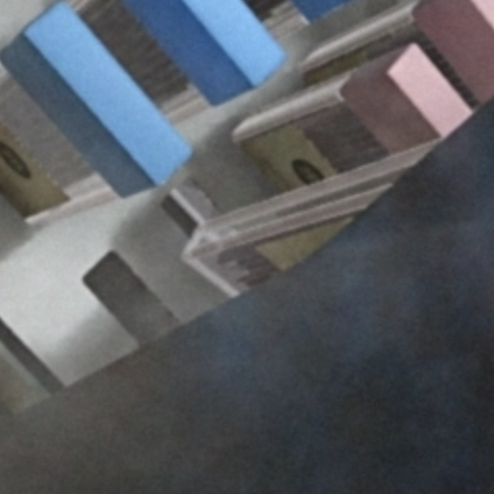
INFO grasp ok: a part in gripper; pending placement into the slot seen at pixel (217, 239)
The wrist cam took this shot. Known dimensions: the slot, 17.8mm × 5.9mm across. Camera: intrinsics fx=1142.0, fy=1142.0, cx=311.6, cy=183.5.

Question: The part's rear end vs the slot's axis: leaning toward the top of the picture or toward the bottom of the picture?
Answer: up
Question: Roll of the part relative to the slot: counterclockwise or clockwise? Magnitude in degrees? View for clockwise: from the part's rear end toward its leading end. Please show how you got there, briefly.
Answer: Across its leading end, its midline runs from (187, 240) to (292, 324)
Matched to the slot, that would run from (195, 229) to (285, 335)
So it's rolled about 12° counterclockwise
So: counterclockwise, 12°
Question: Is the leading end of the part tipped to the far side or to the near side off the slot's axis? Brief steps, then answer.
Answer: Leading end at (240, 283)
10 mm back along its center line: (286, 271)
If it were straight, that would be at (275, 279)
The difference has a component of 12.6 px to the far side
At about 7.65 px/mm, that's 12.6 / 7.65 = 1.6 mm
Its rear end leans asin(1.6 / 10) = 9° that way, so its leading end points to the near side
So: near side
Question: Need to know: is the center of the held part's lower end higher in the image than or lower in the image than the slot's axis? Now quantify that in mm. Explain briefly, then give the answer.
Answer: Leading end at (240, 283), slot at (217, 239)
Gap along the axis ≈ 6.1 mm
Pushed straight in, it lands at (221, 285)
Its miss has a component of 46.1 px toward the bottom of the picture
Scale that way ≈ 7.72 px/mm
Offset = 46.1 / 7.72 = 6.0 mm
So: lower, 6.0 mm
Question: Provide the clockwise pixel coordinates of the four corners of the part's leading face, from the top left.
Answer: (197, 222), (301, 306), (283, 342), (176, 258)
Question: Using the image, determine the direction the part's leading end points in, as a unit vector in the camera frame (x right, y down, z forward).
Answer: [-0.59, 0.21, 0.78]
